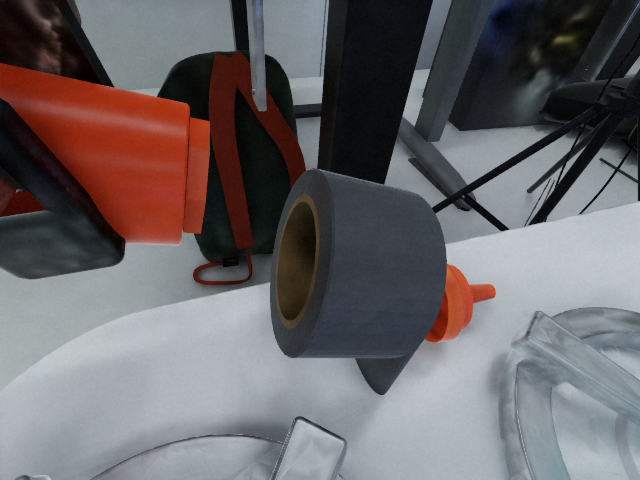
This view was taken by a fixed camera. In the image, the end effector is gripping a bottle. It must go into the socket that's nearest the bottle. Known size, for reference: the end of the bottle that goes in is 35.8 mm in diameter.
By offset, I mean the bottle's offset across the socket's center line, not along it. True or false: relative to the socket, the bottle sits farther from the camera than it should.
False
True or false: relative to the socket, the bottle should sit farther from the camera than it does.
True
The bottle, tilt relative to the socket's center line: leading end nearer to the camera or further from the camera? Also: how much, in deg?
further, 3°
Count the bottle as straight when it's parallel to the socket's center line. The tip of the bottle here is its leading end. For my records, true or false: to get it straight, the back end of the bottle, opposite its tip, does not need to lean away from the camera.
False
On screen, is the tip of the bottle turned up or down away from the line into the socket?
up
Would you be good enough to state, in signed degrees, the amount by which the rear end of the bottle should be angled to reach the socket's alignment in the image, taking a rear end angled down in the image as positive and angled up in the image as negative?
-4°
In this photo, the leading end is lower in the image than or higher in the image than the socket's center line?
higher
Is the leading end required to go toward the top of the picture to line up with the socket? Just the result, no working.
no
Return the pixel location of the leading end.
(203, 179)
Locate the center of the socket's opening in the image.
(293, 259)
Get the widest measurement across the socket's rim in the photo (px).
120 px
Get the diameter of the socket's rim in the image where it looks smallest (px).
36 px
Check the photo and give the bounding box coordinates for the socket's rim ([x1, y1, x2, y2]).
[277, 201, 315, 320]
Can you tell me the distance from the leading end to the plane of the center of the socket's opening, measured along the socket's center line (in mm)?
30 mm
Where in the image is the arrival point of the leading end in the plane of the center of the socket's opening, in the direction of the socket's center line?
(308, 200)
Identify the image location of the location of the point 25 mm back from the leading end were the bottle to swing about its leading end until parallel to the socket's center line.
(91, 157)
